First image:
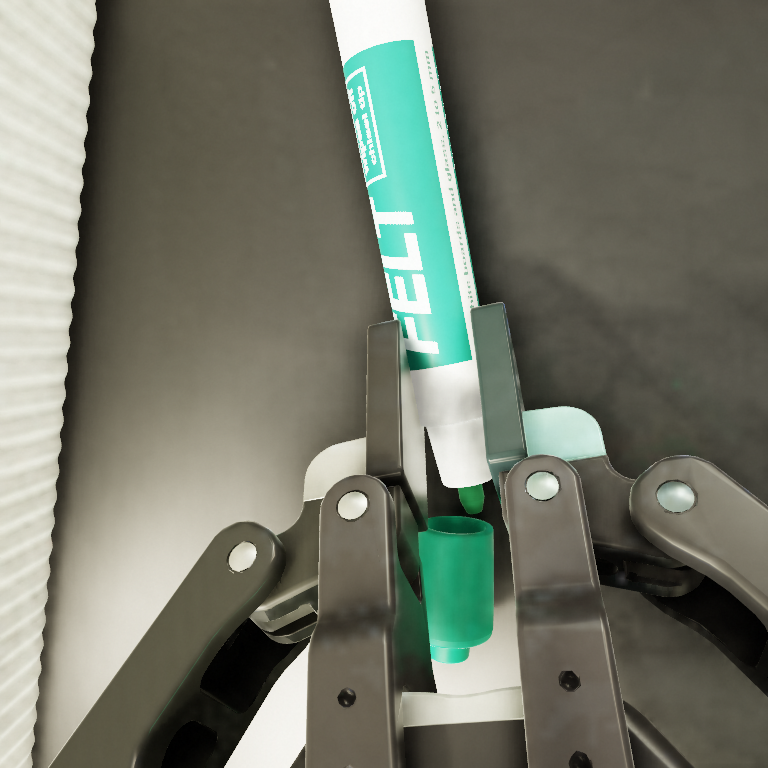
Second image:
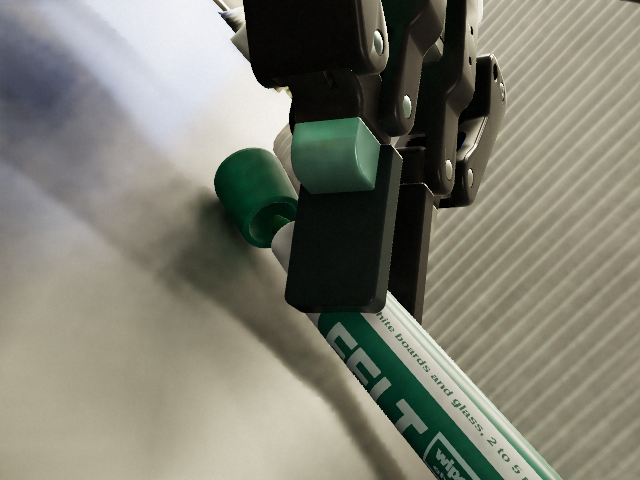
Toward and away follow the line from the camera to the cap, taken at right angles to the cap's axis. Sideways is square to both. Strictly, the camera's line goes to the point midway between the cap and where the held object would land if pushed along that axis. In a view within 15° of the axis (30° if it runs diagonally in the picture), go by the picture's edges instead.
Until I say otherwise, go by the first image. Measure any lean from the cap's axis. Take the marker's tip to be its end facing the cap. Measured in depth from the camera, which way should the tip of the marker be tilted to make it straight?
Toward the camera
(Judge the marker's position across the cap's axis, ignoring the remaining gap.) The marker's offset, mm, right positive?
3.8 mm
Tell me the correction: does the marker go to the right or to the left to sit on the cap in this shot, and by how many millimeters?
To the left, 3.8 millimeters
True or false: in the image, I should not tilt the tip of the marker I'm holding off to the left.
False
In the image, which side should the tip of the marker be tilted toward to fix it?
Left
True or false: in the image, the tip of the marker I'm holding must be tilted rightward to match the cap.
False
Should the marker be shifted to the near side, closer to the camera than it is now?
No
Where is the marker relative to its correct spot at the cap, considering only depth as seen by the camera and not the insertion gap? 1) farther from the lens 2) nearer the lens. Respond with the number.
2
